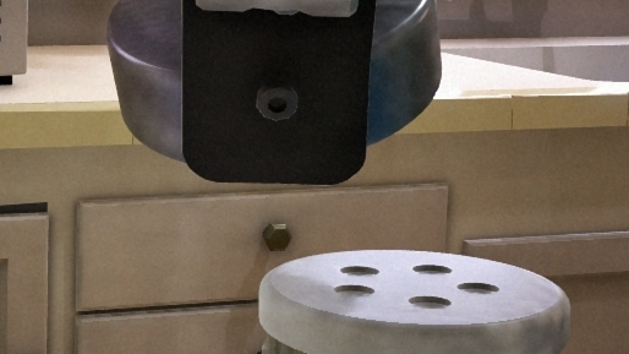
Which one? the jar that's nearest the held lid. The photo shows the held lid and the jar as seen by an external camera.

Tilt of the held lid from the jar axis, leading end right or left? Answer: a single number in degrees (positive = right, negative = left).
6.5
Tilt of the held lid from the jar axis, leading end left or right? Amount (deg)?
Right, 6.5 degrees
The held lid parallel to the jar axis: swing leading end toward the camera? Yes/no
Yes
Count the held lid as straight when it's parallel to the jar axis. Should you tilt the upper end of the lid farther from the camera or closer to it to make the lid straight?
farther
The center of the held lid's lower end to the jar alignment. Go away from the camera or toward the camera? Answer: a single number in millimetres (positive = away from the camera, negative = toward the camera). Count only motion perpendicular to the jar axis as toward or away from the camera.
-15.2
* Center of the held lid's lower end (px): (277, 87)
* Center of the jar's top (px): (410, 283)
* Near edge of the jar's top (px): (418, 327)
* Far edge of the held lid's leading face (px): (277, 18)
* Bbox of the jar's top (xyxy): [260, 247, 570, 328]
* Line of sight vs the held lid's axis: 61.5 degrees
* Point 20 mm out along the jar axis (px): (413, 131)
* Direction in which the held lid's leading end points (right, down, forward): [0.21, 0.87, 0.45]
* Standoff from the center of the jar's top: 23.5 mm
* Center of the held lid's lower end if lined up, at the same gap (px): (414, 103)
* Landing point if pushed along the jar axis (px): (276, 250)
